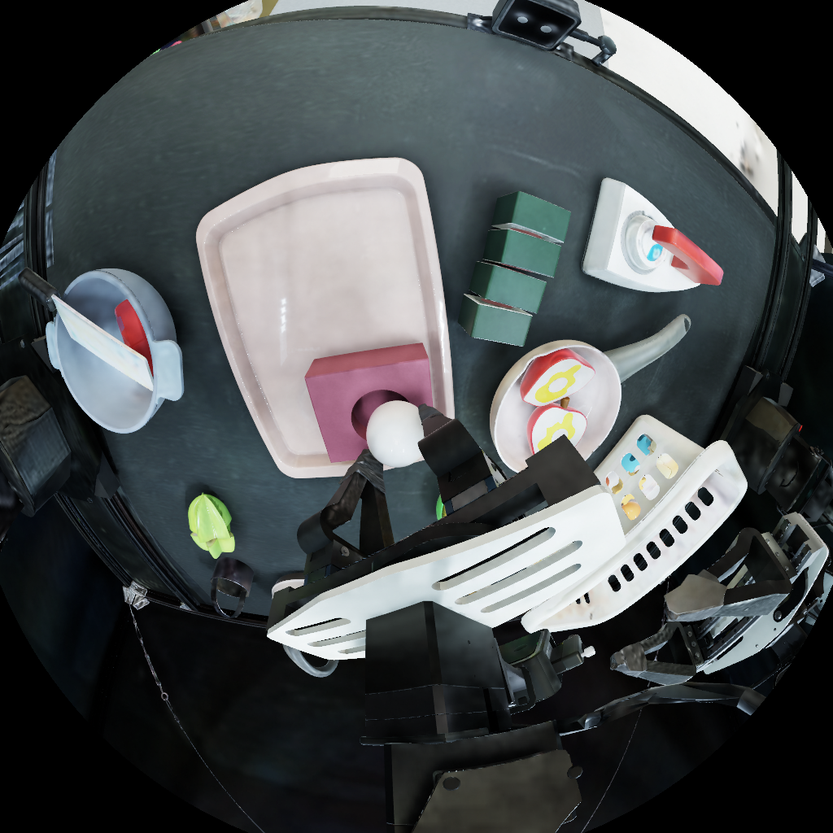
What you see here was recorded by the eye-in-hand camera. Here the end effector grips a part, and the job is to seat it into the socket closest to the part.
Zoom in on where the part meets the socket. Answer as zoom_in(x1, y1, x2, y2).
zoom_in(320, 340, 480, 500)
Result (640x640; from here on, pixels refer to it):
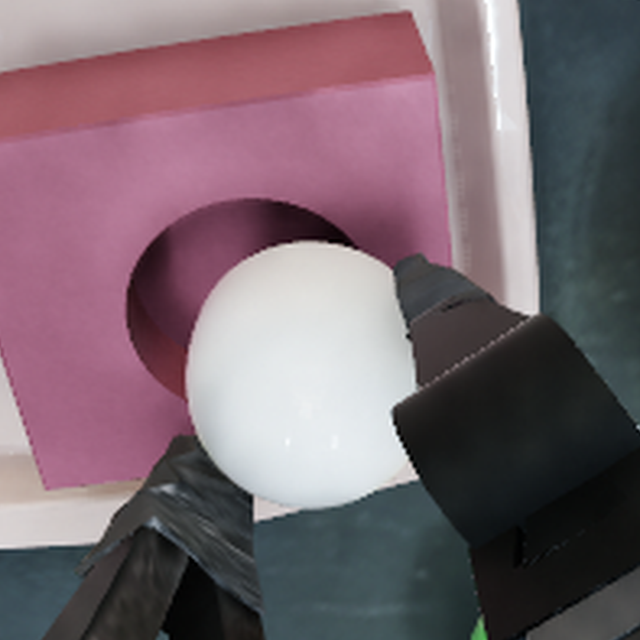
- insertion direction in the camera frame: [-0.10, -0.52, 0.85]
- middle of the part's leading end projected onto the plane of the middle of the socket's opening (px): [313, 331]
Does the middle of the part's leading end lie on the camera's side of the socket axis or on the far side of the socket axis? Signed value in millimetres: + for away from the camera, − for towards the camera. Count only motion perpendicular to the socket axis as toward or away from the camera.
+4.1
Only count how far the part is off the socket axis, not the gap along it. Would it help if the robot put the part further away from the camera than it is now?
No
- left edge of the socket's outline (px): [125, 320]
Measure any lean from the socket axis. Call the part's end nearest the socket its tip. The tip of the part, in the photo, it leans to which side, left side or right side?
right
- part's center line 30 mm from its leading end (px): [301, 449]
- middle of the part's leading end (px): [315, 353]
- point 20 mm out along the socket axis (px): [254, 385]
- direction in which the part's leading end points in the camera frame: [0.02, -0.40, 0.92]
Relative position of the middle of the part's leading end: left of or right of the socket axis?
right
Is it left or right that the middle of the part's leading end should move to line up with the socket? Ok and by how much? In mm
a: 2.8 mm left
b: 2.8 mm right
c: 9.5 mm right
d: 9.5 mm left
d
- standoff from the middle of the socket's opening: 6.6 mm
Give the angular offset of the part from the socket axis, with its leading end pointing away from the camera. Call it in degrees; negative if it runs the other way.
+8.0
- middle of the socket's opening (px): [253, 313]
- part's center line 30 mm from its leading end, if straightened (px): [327, 474]
